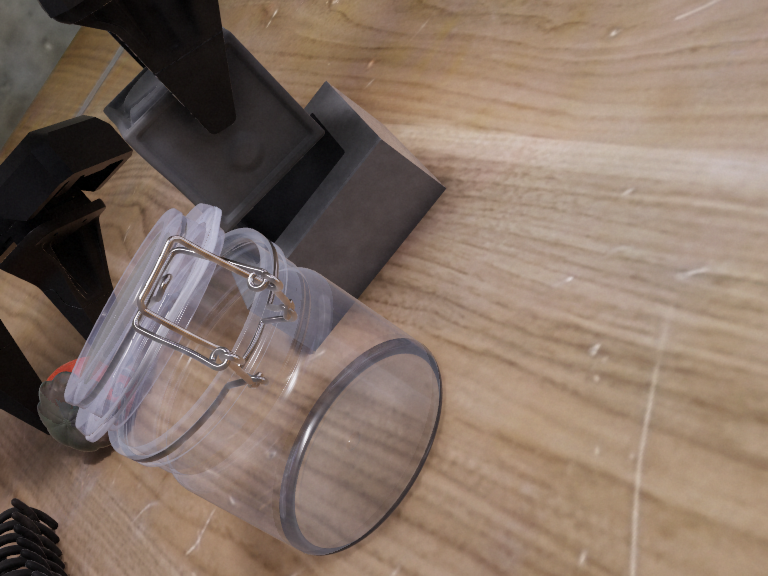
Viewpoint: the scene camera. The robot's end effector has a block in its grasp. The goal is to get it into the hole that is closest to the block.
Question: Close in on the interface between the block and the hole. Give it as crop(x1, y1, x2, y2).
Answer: crop(170, 50, 460, 340)
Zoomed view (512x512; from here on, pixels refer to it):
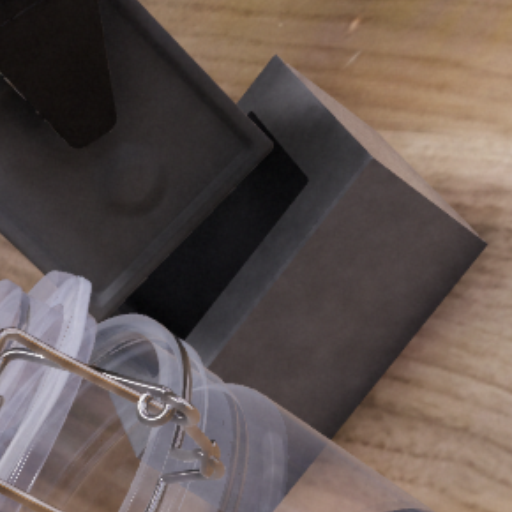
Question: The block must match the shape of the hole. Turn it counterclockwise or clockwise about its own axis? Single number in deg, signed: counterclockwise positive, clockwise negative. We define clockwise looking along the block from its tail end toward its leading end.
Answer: -6
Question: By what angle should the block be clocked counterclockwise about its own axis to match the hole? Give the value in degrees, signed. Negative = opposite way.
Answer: -6
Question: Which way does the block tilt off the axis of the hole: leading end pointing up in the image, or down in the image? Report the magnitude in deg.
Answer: Down, 9°
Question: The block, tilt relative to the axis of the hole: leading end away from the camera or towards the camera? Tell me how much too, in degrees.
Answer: 0°
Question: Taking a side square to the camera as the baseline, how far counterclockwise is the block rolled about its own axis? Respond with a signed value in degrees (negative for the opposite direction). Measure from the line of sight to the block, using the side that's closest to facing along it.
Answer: 1
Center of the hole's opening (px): [204, 239]
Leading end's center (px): [156, 208]
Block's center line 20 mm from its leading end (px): [96, 148]
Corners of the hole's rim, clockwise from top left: [251, 109], [310, 180], [153, 380], [109, 292]
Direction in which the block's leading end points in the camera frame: [0.63, 0.62, 0.47]
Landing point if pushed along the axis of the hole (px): [202, 240]
